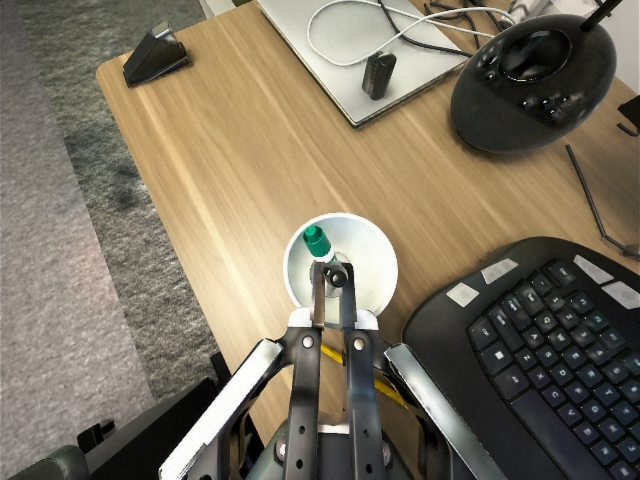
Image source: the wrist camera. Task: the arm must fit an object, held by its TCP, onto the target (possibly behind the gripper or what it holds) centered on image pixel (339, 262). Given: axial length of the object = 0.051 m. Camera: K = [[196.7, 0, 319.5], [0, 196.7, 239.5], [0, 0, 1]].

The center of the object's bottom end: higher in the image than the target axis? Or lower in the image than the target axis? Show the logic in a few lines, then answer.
Leading end at [332, 270], target at [339, 262]
Gap along the axis ≈ 23.8 mm
Pushed straight on, it lands at [330, 272]
Its miss has a component of 9.9 px down in the image
Scale that way ≈ 1.28 px/mm
Offset = 9.9 / 1.28 = 7.7 mm
So: Lower
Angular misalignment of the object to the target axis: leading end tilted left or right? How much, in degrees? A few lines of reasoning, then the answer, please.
Leading end at [332, 270]
50 mm back along its center line: [338, 279]
If it were straight, that would be at [339, 262]
The difference has a component of 2.0 px left
At about 2.41 px/mm, that's 2.0 / 2.41 = 0.8 mm
Its rear end leans asin(0.8 / 50) = 1° that way, so its leading end points right
So: 1 degree right
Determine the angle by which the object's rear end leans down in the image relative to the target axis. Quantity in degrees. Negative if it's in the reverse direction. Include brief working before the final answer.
Leading end at [332, 270]
50 mm back along its center line: [338, 279]
If it were straight, that would be at [339, 262]
The difference has a component of 16.2 px down in the image
At about 2.44 px/mm, that's 16.2 / 2.44 = 6.6 mm
Its rear end leans asin(6.6 / 50) = 8° that way, so its leading end points up in the image
So: 8
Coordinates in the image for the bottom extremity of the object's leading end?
[332, 279]
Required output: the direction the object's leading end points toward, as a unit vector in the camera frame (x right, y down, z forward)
[0.02, 0.08, 1.00]
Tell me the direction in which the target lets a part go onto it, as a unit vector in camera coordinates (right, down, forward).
[0.00, 0.22, 0.98]
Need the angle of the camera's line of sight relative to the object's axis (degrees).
5
